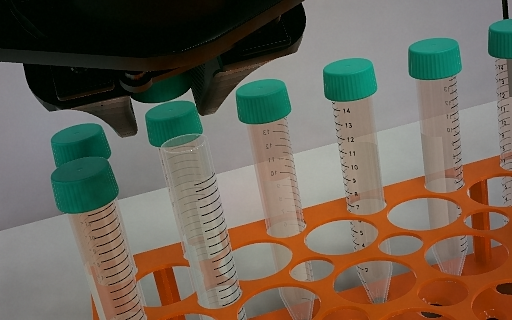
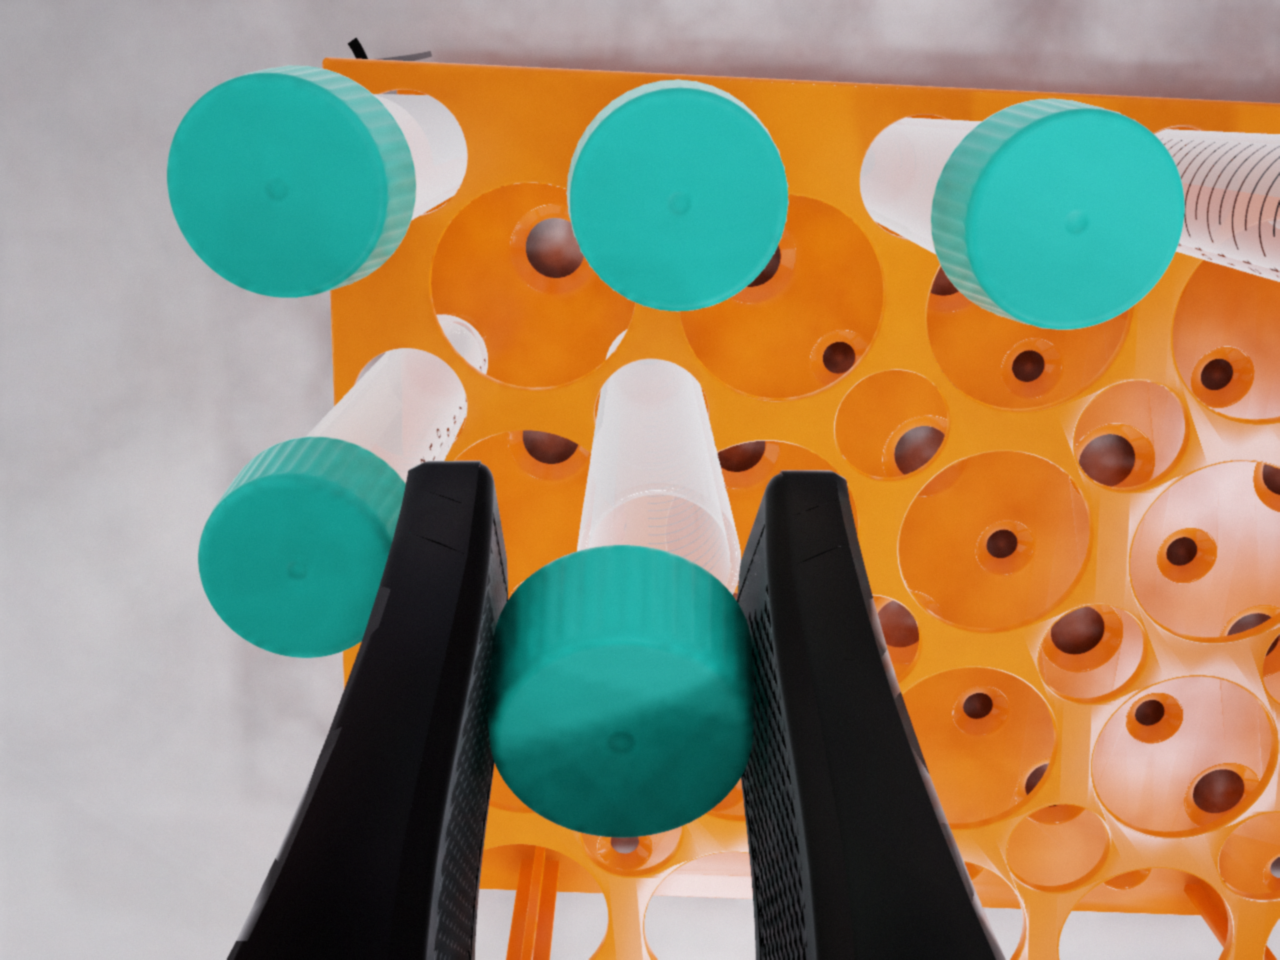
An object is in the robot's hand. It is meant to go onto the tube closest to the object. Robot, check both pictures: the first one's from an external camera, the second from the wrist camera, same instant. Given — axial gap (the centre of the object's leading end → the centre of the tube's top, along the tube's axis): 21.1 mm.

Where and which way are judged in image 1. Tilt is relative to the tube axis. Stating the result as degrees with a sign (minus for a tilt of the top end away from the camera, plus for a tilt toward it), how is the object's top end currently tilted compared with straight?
+10.7°

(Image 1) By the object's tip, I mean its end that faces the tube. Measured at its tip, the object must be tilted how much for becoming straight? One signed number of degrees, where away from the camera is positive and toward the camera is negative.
-10.7°

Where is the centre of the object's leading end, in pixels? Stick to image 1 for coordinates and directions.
(160, 87)

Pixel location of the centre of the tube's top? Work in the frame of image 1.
(184, 143)

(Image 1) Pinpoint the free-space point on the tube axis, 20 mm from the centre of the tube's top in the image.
(171, 88)

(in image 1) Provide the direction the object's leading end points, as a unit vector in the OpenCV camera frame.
[0.12, 0.82, 0.56]

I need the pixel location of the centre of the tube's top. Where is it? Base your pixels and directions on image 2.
(658, 562)

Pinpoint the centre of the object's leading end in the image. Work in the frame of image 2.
(622, 652)

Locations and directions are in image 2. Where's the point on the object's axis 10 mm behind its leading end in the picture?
(621, 733)

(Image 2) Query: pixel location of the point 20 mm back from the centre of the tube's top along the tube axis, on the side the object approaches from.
(662, 651)

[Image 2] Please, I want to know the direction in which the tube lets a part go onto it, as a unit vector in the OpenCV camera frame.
[0.00, -0.31, 0.95]

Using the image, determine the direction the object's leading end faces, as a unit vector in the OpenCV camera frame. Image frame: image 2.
[0.00, -0.48, 0.88]

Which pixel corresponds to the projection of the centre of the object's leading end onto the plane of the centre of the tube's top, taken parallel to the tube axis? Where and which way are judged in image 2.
(625, 558)

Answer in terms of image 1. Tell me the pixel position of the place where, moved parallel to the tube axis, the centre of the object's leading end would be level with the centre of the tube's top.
(174, 145)

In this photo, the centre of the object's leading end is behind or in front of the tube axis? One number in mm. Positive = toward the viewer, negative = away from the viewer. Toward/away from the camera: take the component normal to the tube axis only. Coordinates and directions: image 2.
0.4
